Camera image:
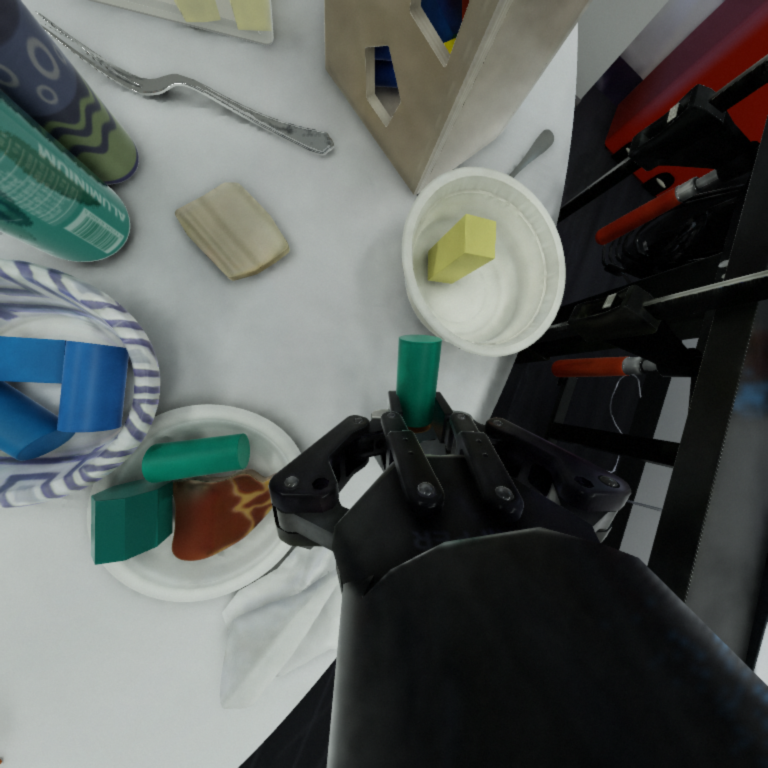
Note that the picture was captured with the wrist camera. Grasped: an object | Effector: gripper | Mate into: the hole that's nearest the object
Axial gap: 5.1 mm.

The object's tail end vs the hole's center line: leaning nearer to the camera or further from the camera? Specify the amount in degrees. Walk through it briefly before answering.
If it were straight, the object would be seen about 66° from end-on
It's seen about 60° from end-on
Its tail end leans 66 - 60 = 6° nearer to the camera, so its leading end points further from the camera
So: 6° nearer
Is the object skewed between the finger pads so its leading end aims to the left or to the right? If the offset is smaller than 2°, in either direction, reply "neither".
neither
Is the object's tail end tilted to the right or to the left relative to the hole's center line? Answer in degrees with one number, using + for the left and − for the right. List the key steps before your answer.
Leading end at [413, 417]
50 mm back along its center line: [418, 352]
If it were straight, that would be at [417, 350]
The difference has a component of 1.5 px to the right
At about 1.49 px/mm, that's 1.5 / 1.49 = 1.0 mm
Its tail end leans asin(1.0 / 50) = 1° that way, so its leading end points to the left
So: -1
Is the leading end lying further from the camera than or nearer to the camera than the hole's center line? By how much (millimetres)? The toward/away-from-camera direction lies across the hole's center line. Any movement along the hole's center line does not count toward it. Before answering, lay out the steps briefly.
Leading end at [413, 417], hole at [410, 423]
Gap along the axis ≈ 5.1 mm
Pushed straight in, it lands at [413, 423]
Its miss has a component of 0.1 px nearer to the camera
Scale that way ≈ 0.58 px/mm
Offset = 0.1 / 0.58 = 0.2 mm
So: 0.2 mm nearer
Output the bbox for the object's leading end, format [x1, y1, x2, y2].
[394, 408, 432, 427]
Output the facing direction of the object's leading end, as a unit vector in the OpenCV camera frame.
[-0.02, 0.93, 0.37]
